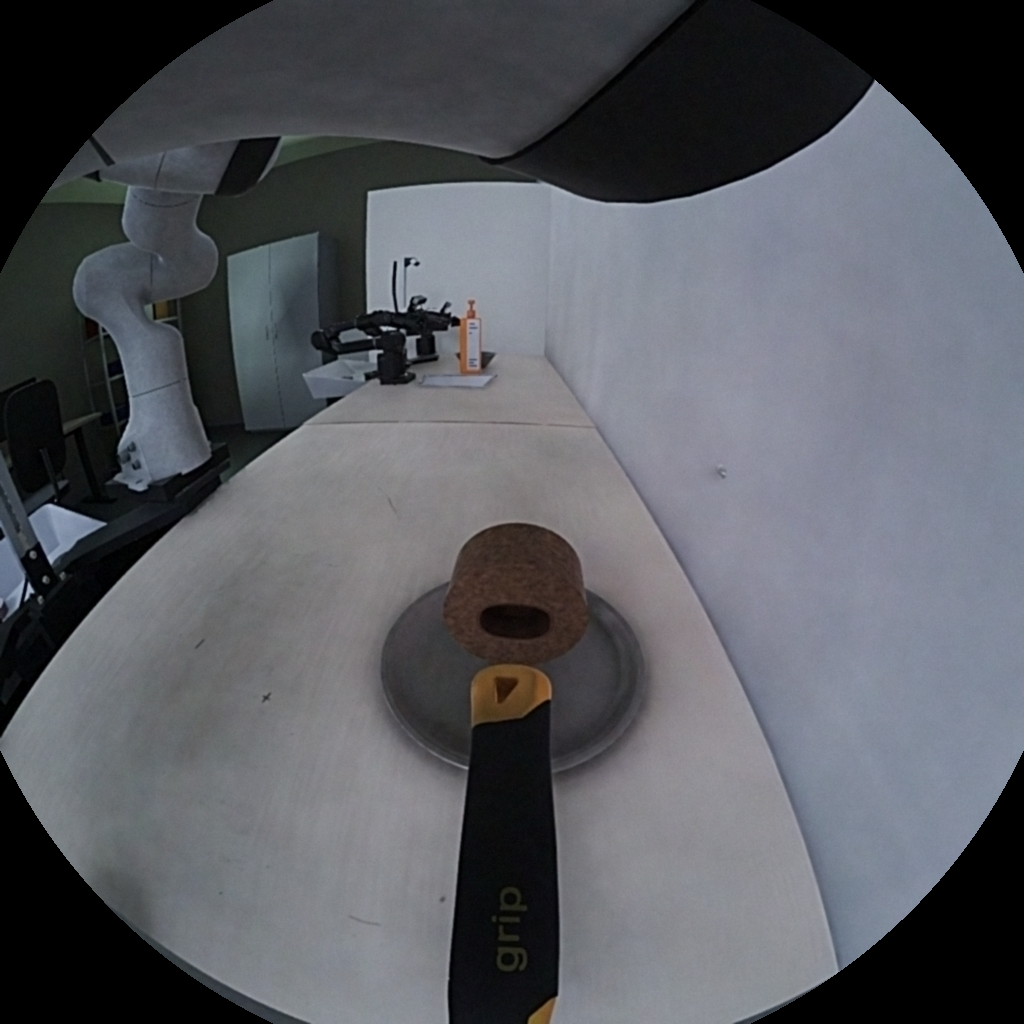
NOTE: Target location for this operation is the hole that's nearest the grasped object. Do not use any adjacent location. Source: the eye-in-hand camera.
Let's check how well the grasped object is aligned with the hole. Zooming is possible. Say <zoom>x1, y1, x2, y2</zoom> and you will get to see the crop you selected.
<zoom>260, 440, 820, 1000</zoom>
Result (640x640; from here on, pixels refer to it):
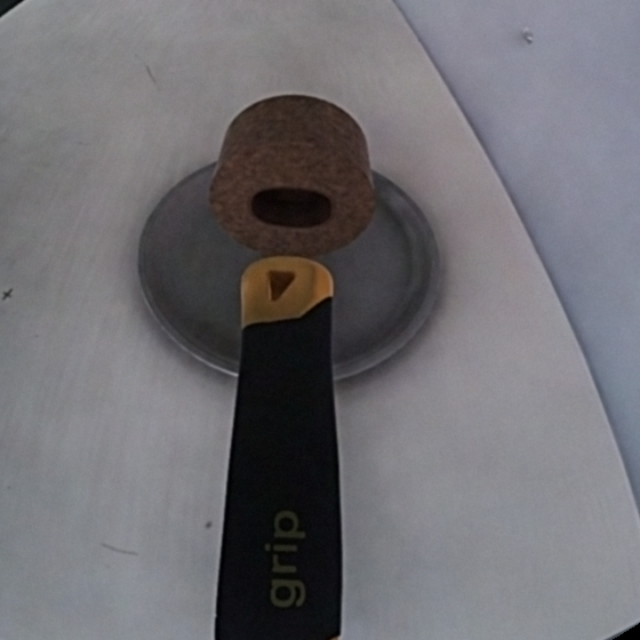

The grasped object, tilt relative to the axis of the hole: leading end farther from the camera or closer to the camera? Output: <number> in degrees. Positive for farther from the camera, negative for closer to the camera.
5.9

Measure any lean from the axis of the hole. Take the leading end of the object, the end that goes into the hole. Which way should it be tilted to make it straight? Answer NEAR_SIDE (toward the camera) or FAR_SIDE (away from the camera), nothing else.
NEAR_SIDE

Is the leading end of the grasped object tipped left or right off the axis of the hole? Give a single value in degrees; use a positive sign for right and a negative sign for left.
-1.4

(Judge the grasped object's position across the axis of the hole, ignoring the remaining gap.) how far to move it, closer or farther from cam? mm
farther, 7.7 mm

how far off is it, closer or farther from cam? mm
closer, 7.7 mm
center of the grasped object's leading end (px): (287, 269)
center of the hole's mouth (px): (291, 208)
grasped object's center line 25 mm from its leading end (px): (285, 316)
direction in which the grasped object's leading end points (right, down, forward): [0.03, -0.40, 0.92]
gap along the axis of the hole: 44.3 mm
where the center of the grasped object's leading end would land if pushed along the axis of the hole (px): (292, 197)
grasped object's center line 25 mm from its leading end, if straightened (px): (283, 320)
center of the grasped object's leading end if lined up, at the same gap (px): (286, 280)
